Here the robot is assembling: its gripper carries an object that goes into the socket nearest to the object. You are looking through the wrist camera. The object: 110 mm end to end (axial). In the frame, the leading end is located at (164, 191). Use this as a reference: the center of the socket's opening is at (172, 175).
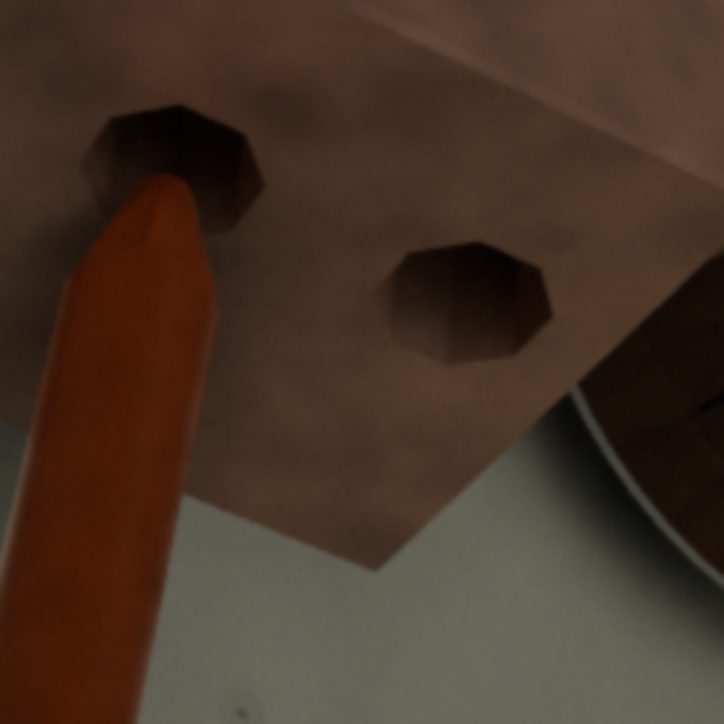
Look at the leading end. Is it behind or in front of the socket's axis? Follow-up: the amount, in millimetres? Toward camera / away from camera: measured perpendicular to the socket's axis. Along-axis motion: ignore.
1 mm behind
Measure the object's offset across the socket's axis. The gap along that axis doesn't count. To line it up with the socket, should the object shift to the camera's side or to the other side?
the camera's side
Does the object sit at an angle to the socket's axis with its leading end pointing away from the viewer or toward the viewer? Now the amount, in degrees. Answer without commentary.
5.7° toward
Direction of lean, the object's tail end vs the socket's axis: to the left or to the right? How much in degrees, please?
2.5° left
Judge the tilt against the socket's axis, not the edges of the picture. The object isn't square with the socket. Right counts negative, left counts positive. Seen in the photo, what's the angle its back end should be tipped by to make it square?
-2.5°
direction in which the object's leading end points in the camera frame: [0.20, -0.88, 0.44]
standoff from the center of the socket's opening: 0 mm
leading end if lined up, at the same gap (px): (171, 181)
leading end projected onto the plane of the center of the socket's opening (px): (165, 185)
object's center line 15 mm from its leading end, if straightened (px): (124, 443)
